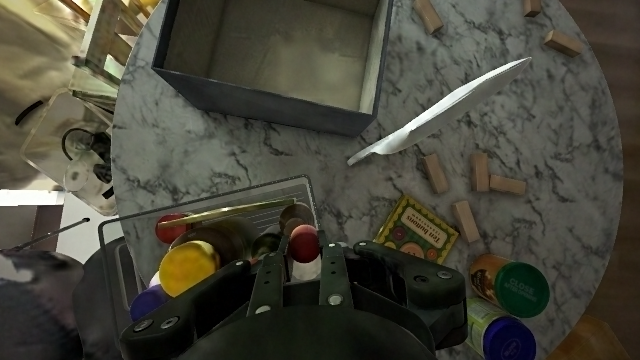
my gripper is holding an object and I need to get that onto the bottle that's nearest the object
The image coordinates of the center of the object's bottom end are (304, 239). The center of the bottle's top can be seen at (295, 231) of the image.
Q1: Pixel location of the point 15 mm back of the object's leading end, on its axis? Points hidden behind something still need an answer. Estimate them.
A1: (305, 245)
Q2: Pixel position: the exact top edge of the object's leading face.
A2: (305, 224)
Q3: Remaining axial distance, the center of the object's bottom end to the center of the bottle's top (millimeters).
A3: Unclear from nearly end-on: roughly 17 to 39 mm. A look from the side would settle it.
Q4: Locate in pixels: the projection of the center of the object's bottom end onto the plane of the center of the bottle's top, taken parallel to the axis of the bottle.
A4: (304, 233)
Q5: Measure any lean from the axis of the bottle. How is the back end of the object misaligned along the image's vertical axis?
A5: Tilted down
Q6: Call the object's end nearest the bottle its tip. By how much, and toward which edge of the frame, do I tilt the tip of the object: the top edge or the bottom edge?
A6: 8.8° toward the bottom edge
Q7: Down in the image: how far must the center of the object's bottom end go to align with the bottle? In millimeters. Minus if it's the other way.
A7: -2.2
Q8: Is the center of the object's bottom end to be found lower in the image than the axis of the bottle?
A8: yes
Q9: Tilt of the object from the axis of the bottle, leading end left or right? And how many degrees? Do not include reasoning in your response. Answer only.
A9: left, 0.7°
